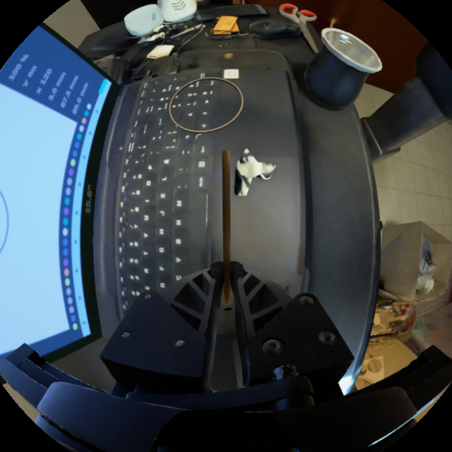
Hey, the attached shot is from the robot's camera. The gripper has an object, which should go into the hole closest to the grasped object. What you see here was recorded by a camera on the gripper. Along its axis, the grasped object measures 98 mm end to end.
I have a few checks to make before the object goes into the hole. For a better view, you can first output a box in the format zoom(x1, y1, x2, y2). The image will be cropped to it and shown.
zoom(170, 250, 270, 350)
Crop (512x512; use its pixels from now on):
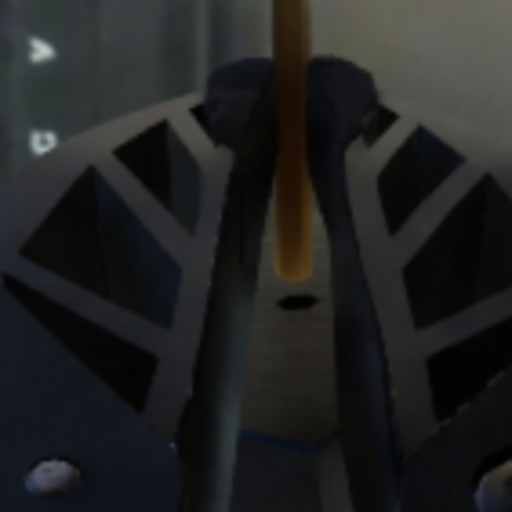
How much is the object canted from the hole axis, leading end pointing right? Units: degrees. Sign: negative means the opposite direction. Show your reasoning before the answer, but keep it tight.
Leading end at [293, 273]
30 mm back along its center line: [291, 62]
If it were straight, that would be at [267, 54]
The difference has a component of 23.1 px right
At about 8.07 px/mm, that's 23.1 / 8.07 = 2.9 mm
Its rear end leans asin(2.9 / 30) = 6° that way, so its leading end points left
=> -6
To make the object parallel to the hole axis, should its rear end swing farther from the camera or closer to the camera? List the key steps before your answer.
If it were straight, the object would be seen about 69° from end-on
It's seen about 59° from end-on
Its rear end leans 69 - 59 = 10° closer to the camera, so its leading end points farther from the camera
=> Farther
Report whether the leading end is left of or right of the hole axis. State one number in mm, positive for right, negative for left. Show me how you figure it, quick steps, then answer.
Leading end at [293, 273], hole at [298, 302]
Gap along the axis ≈ 3.5 mm
Pushed straight in, it lands at [296, 296]
Its miss has a component of 0.7 px left
Scale that way ≈ 7.62 px/mm
Offset = 0.7 / 7.62 = 0.1 mm
=> -0.1
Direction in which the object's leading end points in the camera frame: [0.01, 0.99, 0.14]
